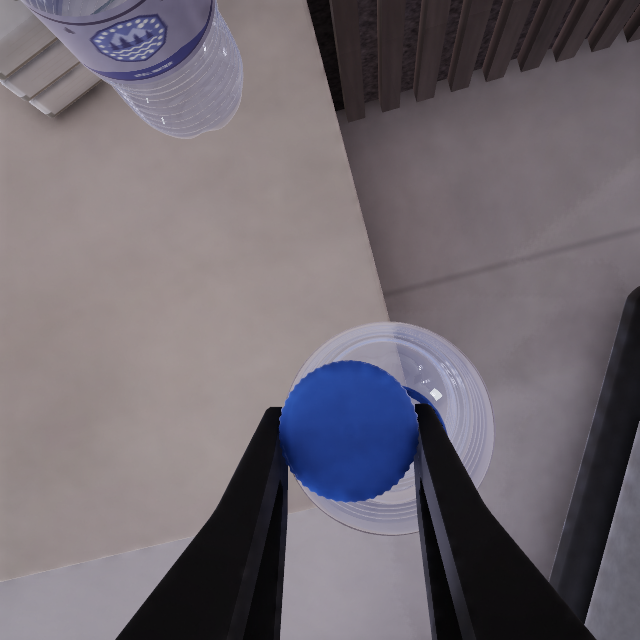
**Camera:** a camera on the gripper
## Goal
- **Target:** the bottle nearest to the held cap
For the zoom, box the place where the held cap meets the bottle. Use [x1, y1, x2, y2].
[190, 240, 480, 530]
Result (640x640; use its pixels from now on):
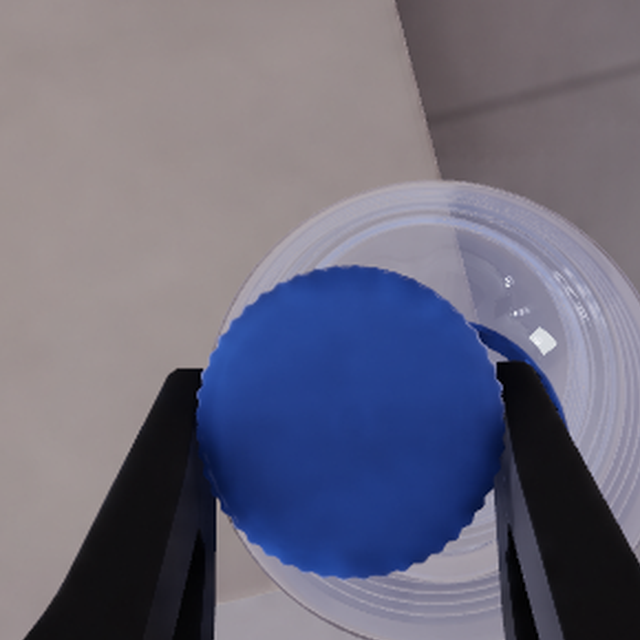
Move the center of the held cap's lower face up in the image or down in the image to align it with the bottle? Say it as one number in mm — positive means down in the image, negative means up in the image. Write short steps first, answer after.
Leading end at [351, 414], bottle at [441, 460]
Gap along the axis ≈ 12.0 mm
Pushed straight on, it lands at [356, 403]
Its miss has a component of 56.2 px up in the image
Scale that way ≈ 9.37 px/mm
Offset = 56.2 / 9.37 = 6.0 mm
So: 6.0
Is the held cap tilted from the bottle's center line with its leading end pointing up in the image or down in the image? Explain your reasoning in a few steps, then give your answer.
Leading end at [351, 414]
10 mm back along its center line: [349, 420]
If it were straight, that would be at [346, 425]
The difference has a component of 5.4 px up in the image
At about 10.88 px/mm, that's 5.4 / 10.88 = 0.5 mm
Its rear end leans asin(0.5 / 10) = 3° that way, so its leading end points down in the image
So: down
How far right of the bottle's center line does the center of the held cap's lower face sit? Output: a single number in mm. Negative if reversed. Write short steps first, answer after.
Leading end at [351, 414], bottle at [441, 460]
Gap along the axis ≈ 12.0 mm
Pushed straight on, it lands at [356, 403]
Its miss has a component of 84.2 px left
Scale that way ≈ 9.3 px/mm
Offset = 84.2 / 9.3 = 9.1 mm
So: -9.1
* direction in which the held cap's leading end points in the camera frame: [0.06, 0.12, 0.99]
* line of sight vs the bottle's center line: 7°
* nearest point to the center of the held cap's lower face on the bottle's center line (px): [443, 476]
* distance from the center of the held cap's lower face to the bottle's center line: 10.9 mm
